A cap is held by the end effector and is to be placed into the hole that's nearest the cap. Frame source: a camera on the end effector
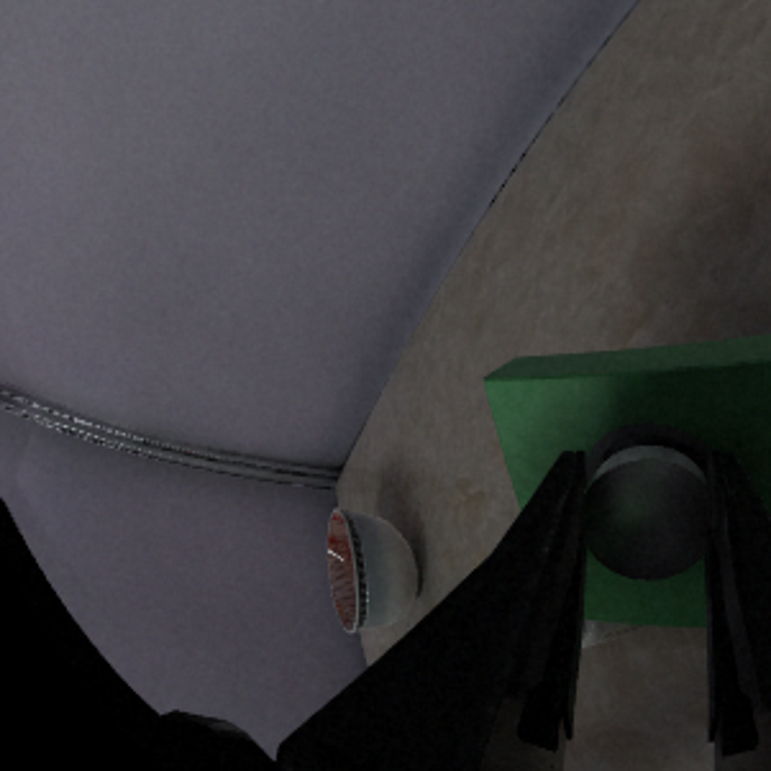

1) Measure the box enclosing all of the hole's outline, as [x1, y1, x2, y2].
[595, 435, 717, 535]

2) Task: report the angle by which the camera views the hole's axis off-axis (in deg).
37 degrees

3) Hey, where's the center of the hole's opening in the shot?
(655, 488)

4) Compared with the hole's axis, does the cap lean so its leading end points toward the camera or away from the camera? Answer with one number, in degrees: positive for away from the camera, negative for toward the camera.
21

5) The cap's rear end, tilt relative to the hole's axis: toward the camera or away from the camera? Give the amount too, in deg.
toward, 21 degrees

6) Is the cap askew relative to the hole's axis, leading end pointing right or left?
left

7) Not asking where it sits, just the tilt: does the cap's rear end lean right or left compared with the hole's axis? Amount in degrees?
right, 6 degrees

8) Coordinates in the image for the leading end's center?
(648, 504)

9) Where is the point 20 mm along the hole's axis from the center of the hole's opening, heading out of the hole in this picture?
(634, 539)

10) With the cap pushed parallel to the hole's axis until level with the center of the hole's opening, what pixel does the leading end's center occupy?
(655, 487)

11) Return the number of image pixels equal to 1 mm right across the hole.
4.1

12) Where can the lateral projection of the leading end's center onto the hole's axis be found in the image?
(648, 505)

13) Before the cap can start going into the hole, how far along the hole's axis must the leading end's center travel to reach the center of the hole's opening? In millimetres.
7.2 mm
